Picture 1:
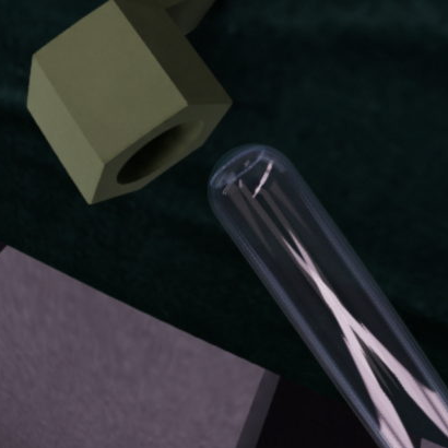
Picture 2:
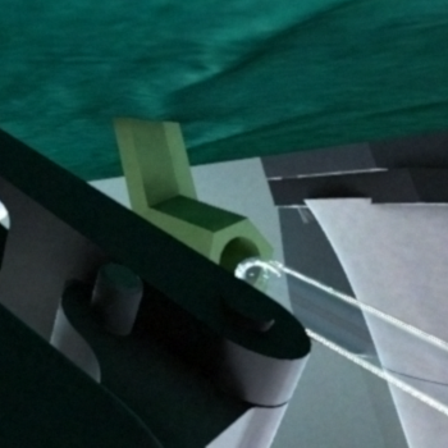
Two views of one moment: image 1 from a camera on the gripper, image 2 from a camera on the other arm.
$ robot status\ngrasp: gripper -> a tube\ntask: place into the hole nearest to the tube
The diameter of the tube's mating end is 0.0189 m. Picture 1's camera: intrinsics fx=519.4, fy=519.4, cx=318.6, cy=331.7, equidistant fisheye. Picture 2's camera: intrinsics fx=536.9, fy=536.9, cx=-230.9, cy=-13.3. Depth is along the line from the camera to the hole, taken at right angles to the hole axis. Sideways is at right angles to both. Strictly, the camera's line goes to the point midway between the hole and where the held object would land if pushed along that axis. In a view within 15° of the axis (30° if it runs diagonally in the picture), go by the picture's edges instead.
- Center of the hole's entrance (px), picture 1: [160, 152]
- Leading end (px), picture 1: [228, 153]
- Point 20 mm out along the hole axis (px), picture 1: [210, 224]
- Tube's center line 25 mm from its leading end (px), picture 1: [297, 251]
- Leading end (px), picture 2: [243, 271]
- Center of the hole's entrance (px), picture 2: [240, 263]
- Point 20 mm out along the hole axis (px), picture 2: [295, 287]
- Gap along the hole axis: 10.8 mm
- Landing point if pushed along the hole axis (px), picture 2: [215, 259]
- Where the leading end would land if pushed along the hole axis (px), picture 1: [199, 113]
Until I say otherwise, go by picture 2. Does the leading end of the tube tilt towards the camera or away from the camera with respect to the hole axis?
Away
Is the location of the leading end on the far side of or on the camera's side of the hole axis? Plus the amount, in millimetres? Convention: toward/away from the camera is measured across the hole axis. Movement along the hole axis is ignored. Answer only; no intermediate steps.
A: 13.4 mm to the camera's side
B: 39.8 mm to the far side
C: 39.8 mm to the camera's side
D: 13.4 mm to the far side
A
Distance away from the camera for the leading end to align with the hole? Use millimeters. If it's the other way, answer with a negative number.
13.4
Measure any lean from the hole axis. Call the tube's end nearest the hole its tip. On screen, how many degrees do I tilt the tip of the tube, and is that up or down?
5°, down
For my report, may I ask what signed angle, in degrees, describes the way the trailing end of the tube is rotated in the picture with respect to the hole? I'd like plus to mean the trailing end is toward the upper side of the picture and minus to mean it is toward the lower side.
-5°
